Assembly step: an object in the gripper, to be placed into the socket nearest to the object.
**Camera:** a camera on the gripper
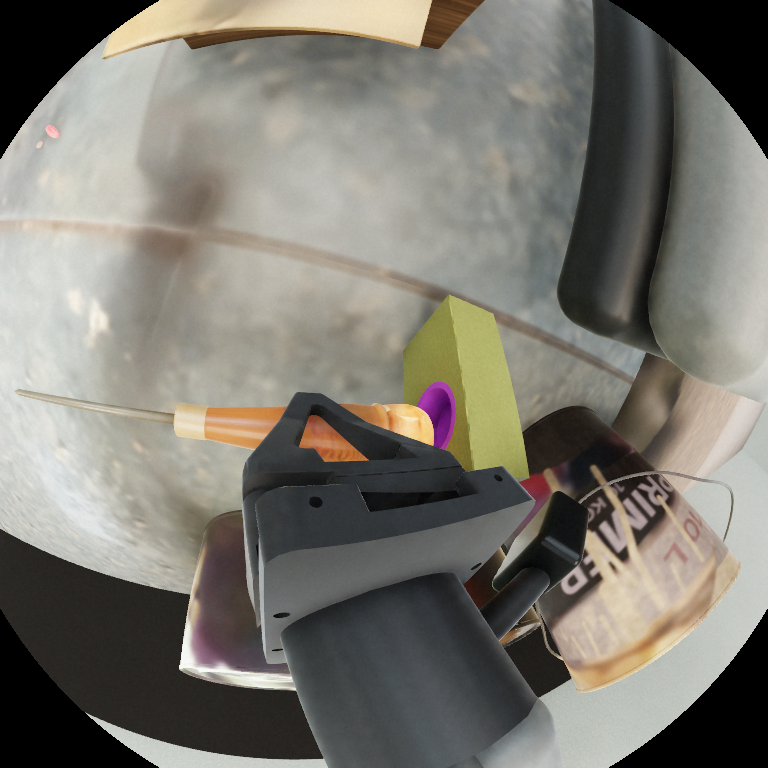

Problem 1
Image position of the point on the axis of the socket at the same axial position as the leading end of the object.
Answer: (420, 419)
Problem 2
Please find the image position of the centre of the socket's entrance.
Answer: (431, 421)
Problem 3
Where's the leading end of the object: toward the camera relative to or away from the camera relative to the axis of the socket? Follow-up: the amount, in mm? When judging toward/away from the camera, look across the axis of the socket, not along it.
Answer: 5 mm toward
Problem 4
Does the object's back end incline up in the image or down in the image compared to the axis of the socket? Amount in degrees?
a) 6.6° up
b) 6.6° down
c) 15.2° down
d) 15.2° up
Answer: b
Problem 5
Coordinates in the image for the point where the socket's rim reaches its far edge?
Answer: (415, 419)
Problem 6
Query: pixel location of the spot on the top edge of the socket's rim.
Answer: (437, 387)
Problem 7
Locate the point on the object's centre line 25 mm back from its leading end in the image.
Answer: (379, 437)
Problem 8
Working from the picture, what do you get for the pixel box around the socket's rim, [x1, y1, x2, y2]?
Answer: [414, 387, 451, 456]
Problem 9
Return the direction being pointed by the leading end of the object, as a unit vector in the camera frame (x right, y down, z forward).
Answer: [0.92, 0.11, 0.37]
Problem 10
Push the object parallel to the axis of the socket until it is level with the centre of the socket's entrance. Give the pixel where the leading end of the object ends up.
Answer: (431, 441)
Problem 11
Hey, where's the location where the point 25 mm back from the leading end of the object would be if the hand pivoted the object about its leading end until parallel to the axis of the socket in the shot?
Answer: (379, 432)
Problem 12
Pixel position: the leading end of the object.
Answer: (420, 439)
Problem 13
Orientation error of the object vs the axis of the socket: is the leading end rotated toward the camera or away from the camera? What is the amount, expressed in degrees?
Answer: 1.0° away
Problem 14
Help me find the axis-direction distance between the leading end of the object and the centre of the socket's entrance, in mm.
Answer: 7
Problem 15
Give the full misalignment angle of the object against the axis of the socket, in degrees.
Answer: 6.7
